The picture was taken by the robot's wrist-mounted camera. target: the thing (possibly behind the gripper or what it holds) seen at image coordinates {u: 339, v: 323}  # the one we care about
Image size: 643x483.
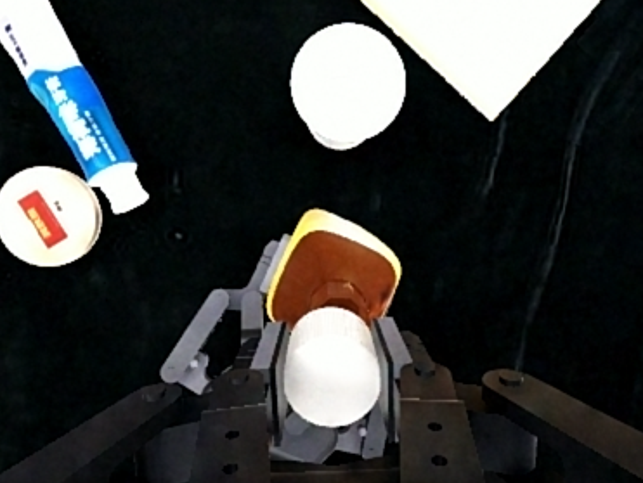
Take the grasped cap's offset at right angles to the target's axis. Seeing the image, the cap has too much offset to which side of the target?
The left

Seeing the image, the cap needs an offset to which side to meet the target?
The right

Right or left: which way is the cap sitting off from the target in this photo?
left

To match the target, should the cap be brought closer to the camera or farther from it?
Closer

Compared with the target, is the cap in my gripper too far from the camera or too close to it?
It's too far from the camera.

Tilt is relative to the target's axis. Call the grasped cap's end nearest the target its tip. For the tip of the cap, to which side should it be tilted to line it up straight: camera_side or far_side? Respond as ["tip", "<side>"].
["tip", "far_side"]

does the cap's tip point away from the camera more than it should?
no
